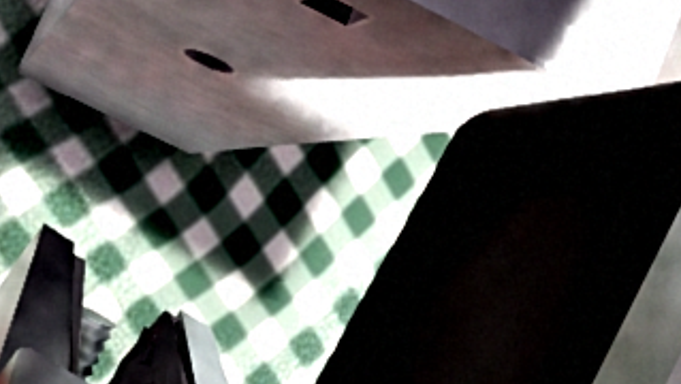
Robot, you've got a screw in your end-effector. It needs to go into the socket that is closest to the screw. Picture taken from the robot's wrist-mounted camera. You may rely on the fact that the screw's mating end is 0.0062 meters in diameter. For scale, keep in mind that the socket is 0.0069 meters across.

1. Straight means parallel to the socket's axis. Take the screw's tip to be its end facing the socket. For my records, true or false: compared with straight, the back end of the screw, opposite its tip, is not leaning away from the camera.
False
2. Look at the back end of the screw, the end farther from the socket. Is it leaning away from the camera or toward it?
Away
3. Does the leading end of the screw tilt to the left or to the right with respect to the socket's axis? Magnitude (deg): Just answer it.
3° right
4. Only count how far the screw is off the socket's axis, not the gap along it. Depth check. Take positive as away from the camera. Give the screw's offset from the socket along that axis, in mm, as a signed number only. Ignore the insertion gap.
-2.4
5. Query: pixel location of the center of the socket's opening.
[208, 61]
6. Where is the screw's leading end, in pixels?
[93, 315]
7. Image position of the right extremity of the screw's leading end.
[117, 327]
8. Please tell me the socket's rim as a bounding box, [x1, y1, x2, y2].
[183, 48, 234, 73]
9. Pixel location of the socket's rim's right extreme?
[234, 72]
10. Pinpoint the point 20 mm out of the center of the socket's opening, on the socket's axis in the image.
[143, 209]
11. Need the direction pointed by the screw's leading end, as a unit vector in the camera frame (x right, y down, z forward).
[0.45, -0.89, -0.06]
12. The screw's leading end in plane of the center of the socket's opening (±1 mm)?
No
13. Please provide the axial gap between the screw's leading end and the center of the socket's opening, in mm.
34.0
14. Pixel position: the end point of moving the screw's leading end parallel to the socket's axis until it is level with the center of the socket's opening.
[208, 56]
